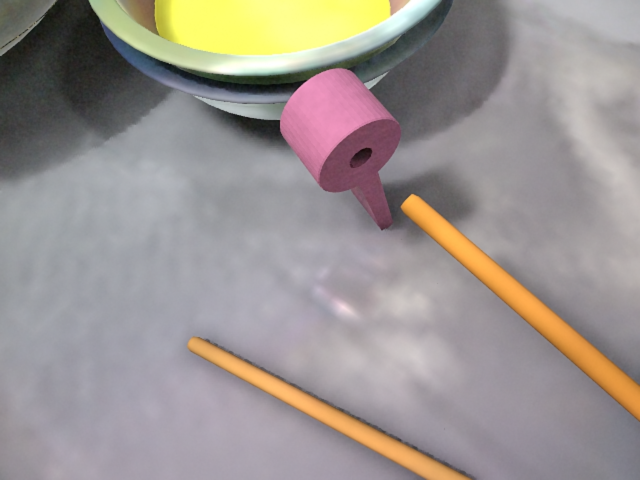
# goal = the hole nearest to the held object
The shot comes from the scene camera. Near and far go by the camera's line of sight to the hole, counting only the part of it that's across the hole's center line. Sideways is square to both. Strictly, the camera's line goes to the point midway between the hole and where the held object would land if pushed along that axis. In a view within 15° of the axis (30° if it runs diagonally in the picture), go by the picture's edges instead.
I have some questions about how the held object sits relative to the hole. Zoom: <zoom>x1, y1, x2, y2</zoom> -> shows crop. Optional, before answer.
<zoom>280, 100, 490, 310</zoom>
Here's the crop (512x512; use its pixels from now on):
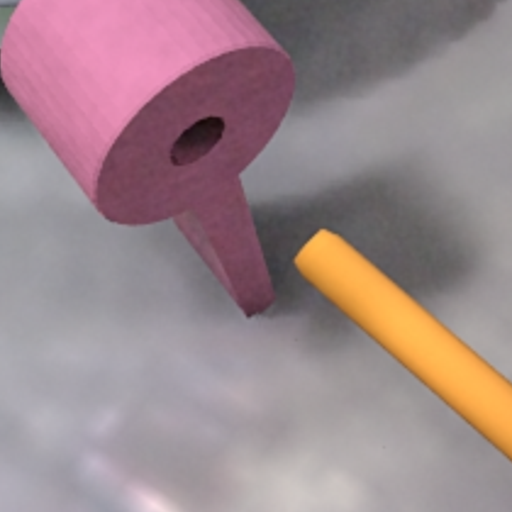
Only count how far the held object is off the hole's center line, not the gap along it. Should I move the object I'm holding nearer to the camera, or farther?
I should move it farther.
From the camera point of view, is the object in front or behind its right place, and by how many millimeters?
In front, 5.4 mm
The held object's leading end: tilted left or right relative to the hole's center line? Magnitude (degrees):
9.3 deg left
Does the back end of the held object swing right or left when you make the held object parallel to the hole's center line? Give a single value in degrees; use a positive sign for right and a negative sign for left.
-9.3
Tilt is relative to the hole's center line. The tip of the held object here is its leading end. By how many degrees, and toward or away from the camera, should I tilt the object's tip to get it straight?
13.9 degrees, away from the camera.
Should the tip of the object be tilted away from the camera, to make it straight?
Yes
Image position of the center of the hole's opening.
(197, 141)
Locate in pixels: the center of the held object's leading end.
(308, 245)
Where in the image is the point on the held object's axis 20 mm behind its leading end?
(435, 355)
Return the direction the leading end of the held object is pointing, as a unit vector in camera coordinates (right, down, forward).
[-0.71, -0.67, 0.20]
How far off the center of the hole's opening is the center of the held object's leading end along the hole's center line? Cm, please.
2.39 cm
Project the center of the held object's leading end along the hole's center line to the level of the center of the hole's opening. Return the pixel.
(199, 113)
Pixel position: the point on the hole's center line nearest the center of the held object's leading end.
(302, 270)
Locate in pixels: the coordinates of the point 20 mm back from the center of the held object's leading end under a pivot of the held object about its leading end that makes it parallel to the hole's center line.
(411, 370)
